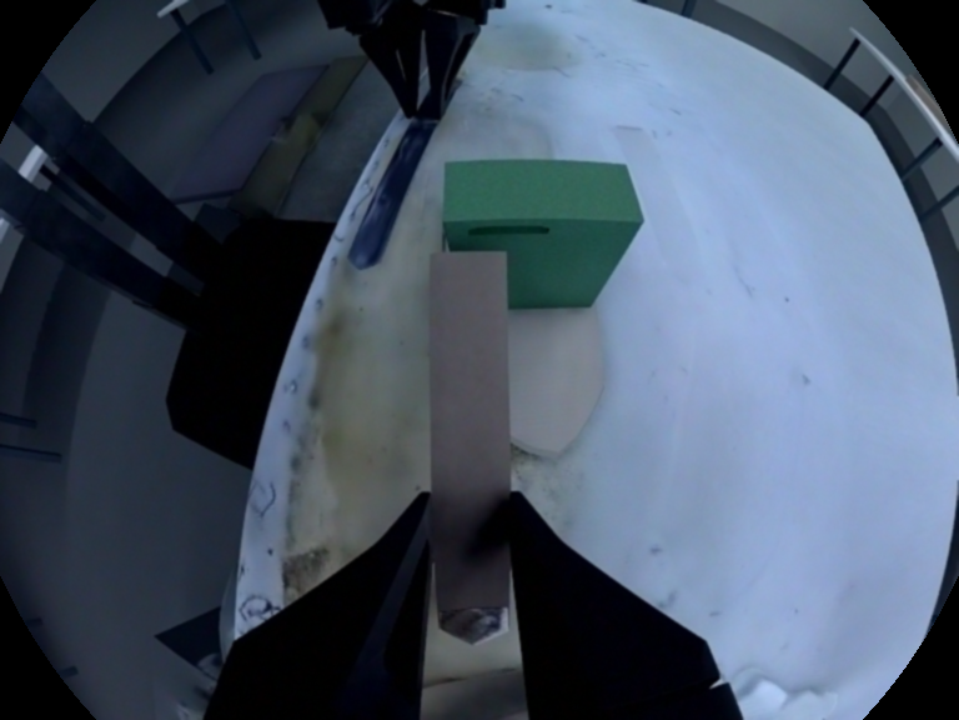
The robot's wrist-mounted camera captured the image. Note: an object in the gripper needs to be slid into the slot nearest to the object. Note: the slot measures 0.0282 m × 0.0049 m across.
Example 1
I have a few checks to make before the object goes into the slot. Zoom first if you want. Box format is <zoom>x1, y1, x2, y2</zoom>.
<zoom>250, 120, 690, 560</zoom>
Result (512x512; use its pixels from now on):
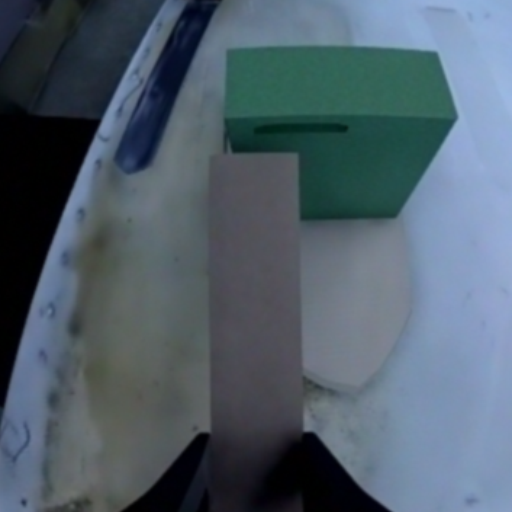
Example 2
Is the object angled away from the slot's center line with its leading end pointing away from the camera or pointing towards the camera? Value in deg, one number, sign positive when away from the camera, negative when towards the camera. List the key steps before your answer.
If it were straight, the object would be seen about 58° from end-on
It's seen about 67° from end-on
Its tail end leans 67 - 58 = 9° away from the camera, so its leading end points towards the camera
So: -9
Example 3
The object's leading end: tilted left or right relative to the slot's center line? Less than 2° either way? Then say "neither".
neither
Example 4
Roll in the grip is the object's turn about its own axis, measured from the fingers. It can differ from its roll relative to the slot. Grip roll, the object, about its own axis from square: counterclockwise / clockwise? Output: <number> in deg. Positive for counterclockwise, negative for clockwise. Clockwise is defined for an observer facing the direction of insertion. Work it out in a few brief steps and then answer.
Across its leading end, its midline runs from [209, 155] to [298, 153]
Square in the fingers, that would run from [209, 155] to [297, 153]
So it's rolled about 1° counterclockwise
So: +1
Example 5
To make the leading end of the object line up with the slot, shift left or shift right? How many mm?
Right, 14.0 mm
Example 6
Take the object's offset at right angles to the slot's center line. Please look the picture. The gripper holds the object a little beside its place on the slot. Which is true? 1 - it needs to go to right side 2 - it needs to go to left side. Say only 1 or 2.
1
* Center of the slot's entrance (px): [300, 128]
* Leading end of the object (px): [253, 154]
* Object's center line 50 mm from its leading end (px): [255, 334]
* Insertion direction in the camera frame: [-0.03, -0.97, 0.25]
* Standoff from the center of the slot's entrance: 9.1 mm
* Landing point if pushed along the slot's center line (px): [253, 128]
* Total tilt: 9°
